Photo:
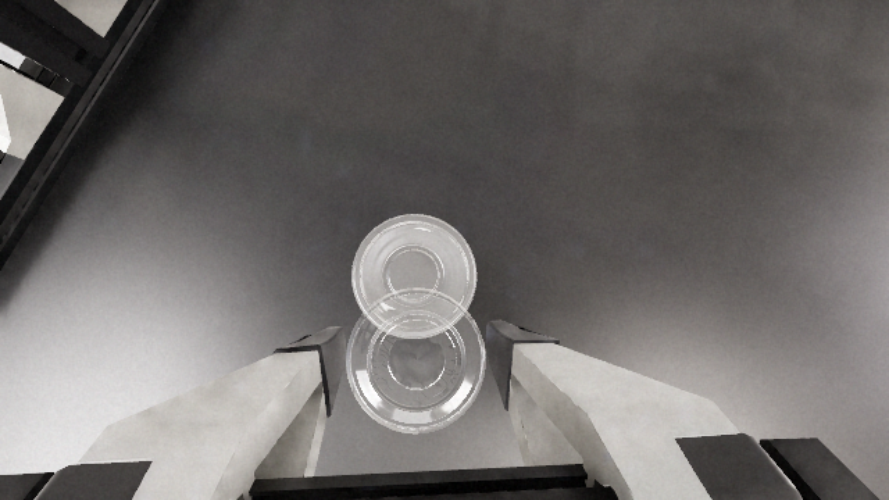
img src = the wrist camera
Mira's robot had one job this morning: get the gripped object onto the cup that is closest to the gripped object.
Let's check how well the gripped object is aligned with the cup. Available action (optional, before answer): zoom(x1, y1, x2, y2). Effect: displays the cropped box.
zoom(160, 50, 610, 500)
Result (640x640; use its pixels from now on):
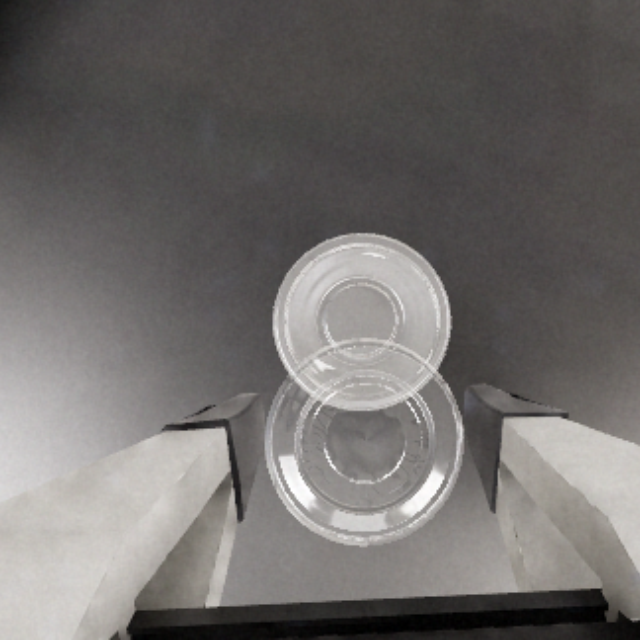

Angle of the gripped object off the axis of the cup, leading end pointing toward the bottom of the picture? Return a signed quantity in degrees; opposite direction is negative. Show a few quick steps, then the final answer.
Leading end at (365, 439)
10 mm back along its center line: (365, 440)
If it were straight, that would be at (366, 447)
The difference has a component of 6.4 px toward the top of the picture
At about 4.5 px/mm, that's 6.4 / 4.5 = 1.4 mm
Its back end leans asin(1.4 / 10) = 8° that way, so its leading end points toward the bottom of the picture
So: 8

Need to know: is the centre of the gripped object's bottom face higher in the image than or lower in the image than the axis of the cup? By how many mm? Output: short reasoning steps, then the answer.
Leading end at (365, 439), cup at (362, 321)
Gap along the axis ≈ 4.5 mm
Pushed straight on, it lands at (364, 435)
Its miss has a component of 114.2 px toward the bottom of the picture
Scale that way ≈ 4.1 px/mm
Offset = 114.2 / 4.1 = 27.9 mm
So: 27.9 mm lower

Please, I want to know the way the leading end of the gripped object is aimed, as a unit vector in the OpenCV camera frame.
[-0.06, 0.18, 0.98]
